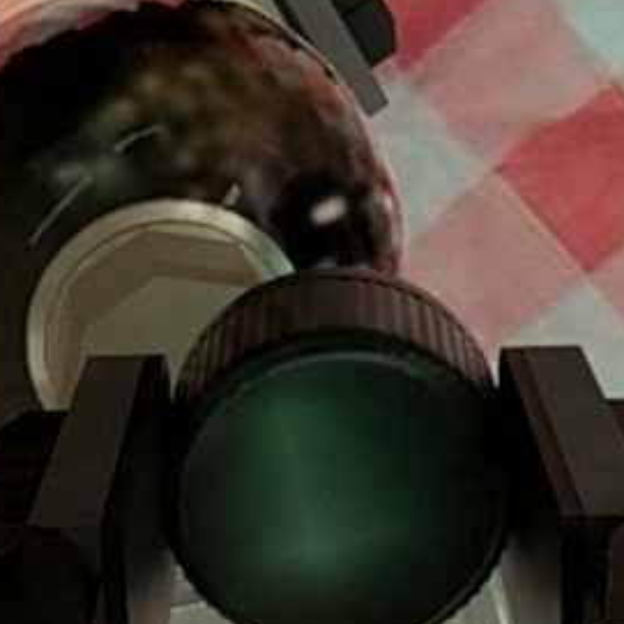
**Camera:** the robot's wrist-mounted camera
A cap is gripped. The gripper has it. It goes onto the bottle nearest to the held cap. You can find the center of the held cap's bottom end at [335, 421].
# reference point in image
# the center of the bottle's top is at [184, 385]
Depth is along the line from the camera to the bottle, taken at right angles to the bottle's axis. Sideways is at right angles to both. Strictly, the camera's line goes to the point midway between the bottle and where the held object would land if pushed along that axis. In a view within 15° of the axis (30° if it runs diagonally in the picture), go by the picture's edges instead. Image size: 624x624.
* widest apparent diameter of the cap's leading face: 329 px
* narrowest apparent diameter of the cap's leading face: 304 px
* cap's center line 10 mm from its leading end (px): [337, 467]
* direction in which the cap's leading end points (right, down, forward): [0.00, -0.27, 0.96]
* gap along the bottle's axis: 8.3 mm
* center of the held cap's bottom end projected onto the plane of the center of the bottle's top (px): [320, 393]
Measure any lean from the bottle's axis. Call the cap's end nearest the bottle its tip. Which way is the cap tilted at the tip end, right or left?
Right
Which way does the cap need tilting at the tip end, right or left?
Left
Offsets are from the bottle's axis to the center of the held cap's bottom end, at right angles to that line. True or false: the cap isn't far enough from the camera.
False
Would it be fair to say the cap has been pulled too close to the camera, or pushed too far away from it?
pushed
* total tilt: 10°
